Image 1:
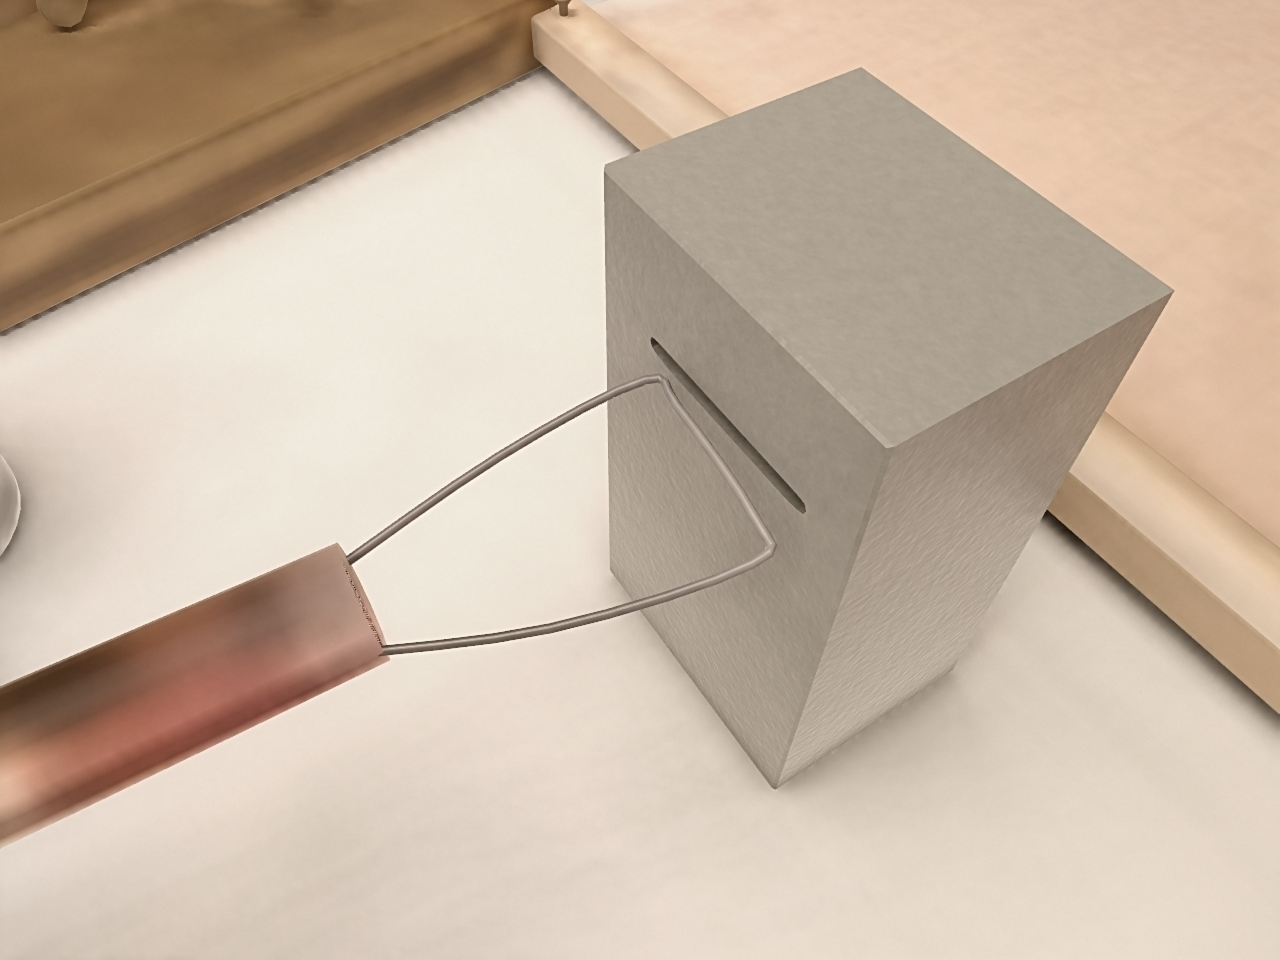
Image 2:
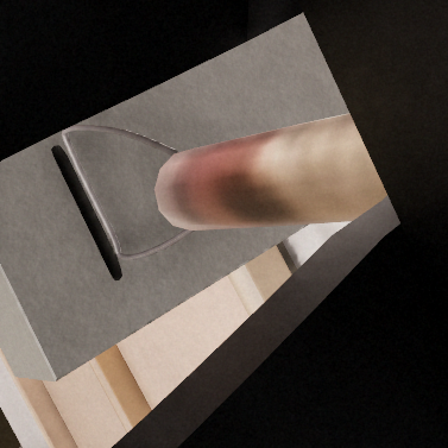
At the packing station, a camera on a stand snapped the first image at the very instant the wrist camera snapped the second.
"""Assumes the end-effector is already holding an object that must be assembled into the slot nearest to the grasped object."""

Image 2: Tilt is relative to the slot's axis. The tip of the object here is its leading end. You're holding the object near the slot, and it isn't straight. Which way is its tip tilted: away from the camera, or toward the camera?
toward
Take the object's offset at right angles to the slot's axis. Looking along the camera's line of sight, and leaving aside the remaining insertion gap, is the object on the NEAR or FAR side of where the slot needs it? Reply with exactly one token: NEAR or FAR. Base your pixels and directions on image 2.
FAR
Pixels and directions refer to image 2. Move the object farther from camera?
No
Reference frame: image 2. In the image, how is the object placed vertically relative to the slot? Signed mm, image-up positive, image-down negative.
+4 mm
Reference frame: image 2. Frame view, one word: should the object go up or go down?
down
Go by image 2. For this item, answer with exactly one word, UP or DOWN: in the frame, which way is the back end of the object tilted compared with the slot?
DOWN
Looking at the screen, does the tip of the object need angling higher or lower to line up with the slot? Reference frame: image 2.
Lower
